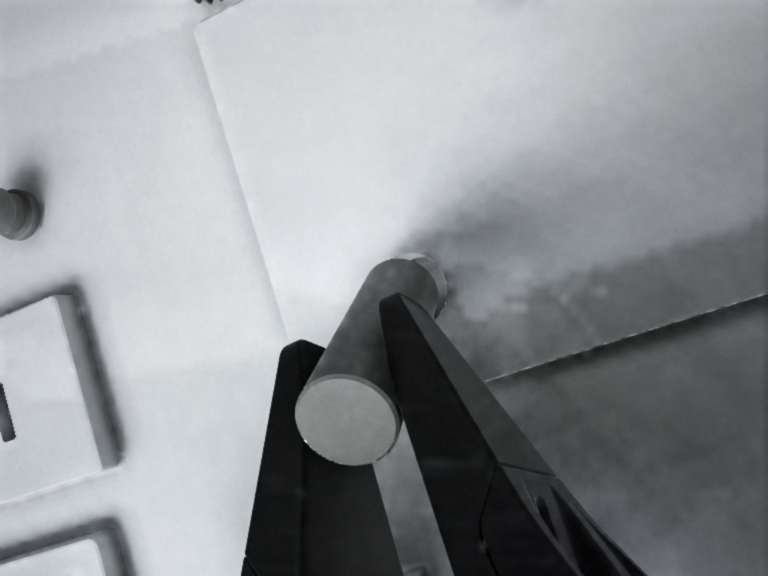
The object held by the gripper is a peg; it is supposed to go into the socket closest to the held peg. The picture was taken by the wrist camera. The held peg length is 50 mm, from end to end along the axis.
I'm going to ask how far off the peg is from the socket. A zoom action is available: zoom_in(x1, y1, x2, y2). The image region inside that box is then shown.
zoom_in(210, 150, 570, 510)
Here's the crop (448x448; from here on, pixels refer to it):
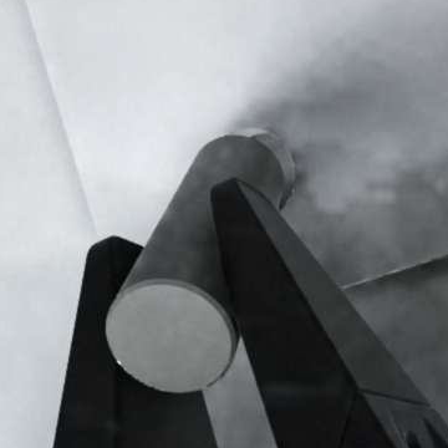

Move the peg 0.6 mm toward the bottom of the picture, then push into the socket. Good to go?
No. That move goes the wrong way. Swing the peg's tail end 4 degrees left and 24 degrees toward the top of the picture, pivoting on its leading end. Move the peg 0.6 mm toward the top of the picture. Then slide it straight in.

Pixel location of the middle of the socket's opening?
(248, 175)

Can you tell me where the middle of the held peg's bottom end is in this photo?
(237, 178)

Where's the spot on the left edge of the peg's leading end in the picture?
(191, 179)

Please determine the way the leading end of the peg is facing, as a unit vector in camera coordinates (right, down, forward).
[0.19, -0.38, 0.90]

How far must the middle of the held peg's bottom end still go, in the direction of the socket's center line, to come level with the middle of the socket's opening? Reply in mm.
Hard to tell when looking along the axis: roughly 0 to 10 mm. A side view would settle it.

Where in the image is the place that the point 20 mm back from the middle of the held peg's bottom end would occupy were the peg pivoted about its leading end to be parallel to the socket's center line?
(202, 176)

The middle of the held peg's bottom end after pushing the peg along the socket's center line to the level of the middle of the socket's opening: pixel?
(248, 178)
